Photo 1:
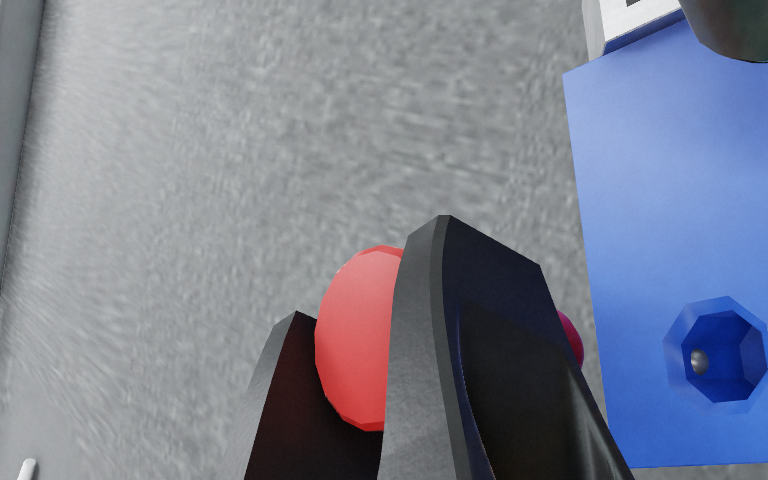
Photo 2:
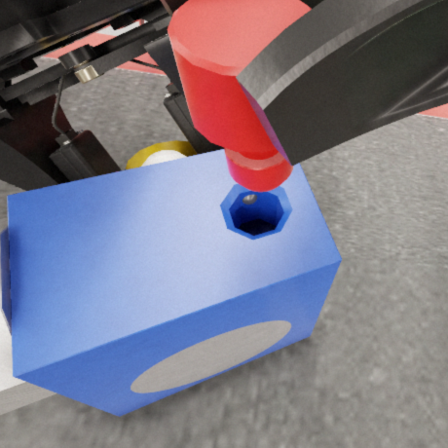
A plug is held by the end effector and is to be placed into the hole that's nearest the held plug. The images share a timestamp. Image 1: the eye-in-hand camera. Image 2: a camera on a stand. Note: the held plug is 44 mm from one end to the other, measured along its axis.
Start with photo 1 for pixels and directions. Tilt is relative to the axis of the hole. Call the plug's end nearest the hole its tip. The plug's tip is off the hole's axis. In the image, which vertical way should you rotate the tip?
Up

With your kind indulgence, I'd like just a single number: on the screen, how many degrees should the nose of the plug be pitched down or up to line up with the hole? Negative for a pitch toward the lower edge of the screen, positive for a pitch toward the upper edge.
+3.3°

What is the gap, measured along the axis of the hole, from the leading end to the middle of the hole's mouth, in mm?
35.6 mm

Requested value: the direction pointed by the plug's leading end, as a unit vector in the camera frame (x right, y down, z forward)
[0.73, 0.14, 0.67]

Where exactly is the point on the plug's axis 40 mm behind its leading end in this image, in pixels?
(389, 338)

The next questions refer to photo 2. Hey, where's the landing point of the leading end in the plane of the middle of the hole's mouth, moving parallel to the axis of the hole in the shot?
(260, 233)

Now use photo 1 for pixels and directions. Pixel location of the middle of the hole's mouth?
(716, 356)

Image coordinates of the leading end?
(555, 354)

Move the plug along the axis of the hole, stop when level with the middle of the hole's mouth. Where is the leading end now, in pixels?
(672, 354)

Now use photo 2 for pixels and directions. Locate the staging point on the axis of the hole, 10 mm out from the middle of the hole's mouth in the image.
(256, 192)

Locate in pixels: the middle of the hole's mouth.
(256, 207)

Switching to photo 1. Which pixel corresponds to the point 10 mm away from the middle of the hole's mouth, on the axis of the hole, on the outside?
(686, 356)

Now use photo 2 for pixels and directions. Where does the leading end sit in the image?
(262, 172)

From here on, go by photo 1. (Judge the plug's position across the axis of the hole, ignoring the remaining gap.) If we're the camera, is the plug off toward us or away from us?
away from us

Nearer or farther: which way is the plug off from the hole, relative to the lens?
Farther

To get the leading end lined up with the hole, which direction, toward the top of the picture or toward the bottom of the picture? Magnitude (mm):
down, 0.4 mm

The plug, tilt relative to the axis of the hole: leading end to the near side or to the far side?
far side

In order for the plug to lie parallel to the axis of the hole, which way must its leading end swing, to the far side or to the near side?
near side

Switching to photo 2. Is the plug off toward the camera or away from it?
toward

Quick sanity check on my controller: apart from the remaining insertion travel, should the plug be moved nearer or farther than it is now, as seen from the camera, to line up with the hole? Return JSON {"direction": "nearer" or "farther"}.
{"direction": "farther"}
